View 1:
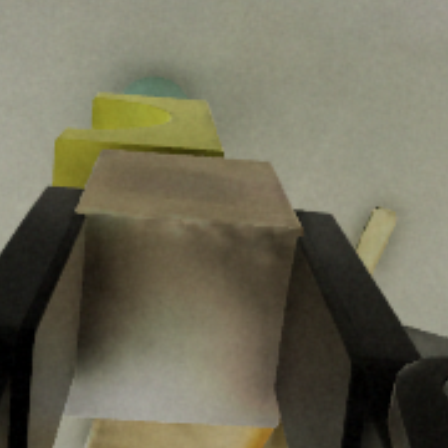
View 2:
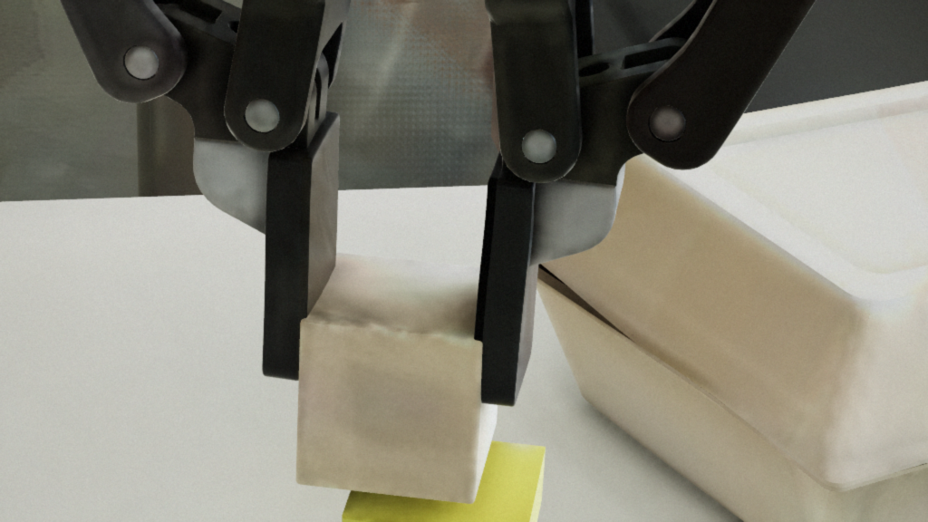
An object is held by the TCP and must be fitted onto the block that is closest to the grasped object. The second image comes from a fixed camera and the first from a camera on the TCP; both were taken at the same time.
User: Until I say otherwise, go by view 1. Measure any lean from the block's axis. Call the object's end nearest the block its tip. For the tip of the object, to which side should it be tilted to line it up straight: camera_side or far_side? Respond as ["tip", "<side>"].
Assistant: ["tip", "far_side"]
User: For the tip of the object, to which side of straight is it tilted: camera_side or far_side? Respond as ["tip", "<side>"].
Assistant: ["tip", "camera_side"]
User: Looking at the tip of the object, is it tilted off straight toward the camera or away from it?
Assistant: Toward
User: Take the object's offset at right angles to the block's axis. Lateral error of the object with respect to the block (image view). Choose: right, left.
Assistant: Right
